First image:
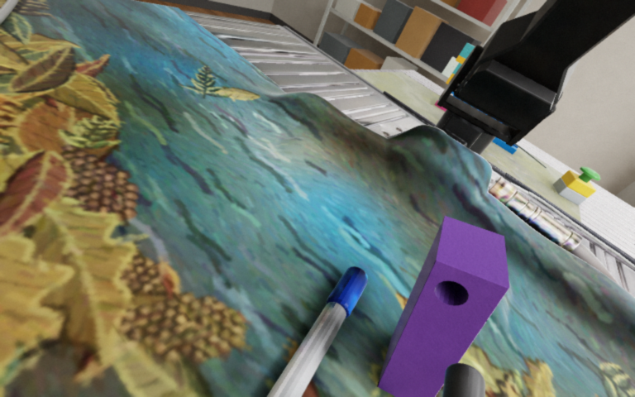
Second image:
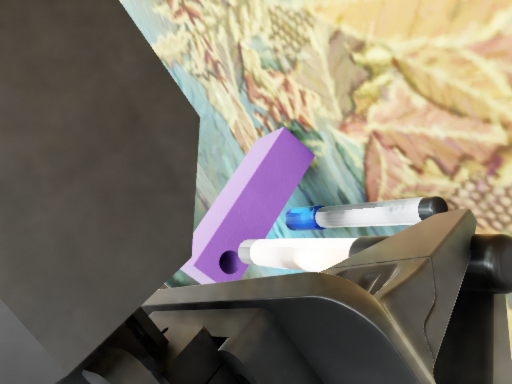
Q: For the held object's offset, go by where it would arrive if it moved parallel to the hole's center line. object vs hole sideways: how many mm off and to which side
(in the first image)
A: 6.8 mm, right
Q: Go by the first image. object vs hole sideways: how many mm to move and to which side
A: 6.8 mm, left
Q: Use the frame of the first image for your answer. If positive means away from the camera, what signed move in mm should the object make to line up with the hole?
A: -4.0 mm
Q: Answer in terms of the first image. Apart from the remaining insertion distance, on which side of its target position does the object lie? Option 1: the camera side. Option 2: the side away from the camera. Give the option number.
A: 2
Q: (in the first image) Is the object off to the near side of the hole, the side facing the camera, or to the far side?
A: far
